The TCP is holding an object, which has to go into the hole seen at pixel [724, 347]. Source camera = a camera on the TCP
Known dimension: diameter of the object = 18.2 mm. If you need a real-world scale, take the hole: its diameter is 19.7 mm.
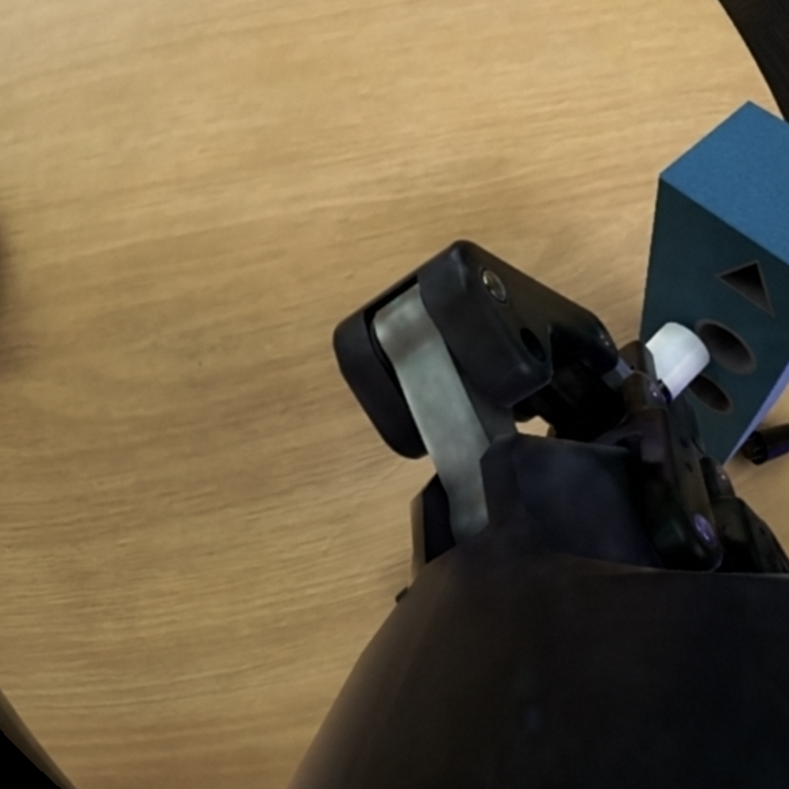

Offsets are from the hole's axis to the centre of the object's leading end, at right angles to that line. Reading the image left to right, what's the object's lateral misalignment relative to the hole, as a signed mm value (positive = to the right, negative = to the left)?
-9.4 mm
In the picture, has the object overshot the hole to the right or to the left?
It has overshot to the left.
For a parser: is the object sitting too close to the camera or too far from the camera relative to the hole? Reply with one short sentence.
It is too far from the camera.
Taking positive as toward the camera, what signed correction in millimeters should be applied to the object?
+12.0 mm
